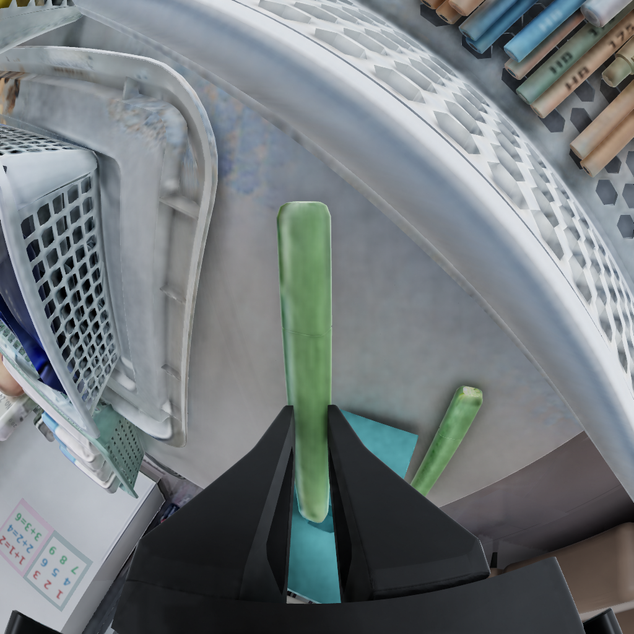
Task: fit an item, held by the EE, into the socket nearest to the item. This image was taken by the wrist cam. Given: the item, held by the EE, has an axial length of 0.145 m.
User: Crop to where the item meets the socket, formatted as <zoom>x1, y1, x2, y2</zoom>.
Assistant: <zoom>240, 450, 350, 560</zoom>
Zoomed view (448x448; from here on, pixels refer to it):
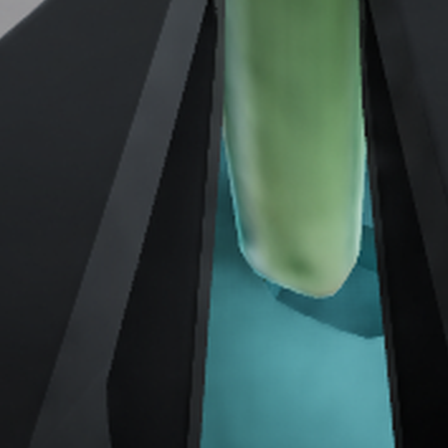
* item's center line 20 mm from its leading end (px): [297, 180]
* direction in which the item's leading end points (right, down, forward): [0.01, 0.91, 0.41]
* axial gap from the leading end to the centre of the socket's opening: 3.3 mm
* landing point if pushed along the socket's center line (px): [301, 274]
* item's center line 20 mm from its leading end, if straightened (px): [296, 212]
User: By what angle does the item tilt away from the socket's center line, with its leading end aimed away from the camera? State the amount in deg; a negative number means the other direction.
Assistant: -12
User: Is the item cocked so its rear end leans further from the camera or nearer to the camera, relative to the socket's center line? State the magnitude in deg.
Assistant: 12° further
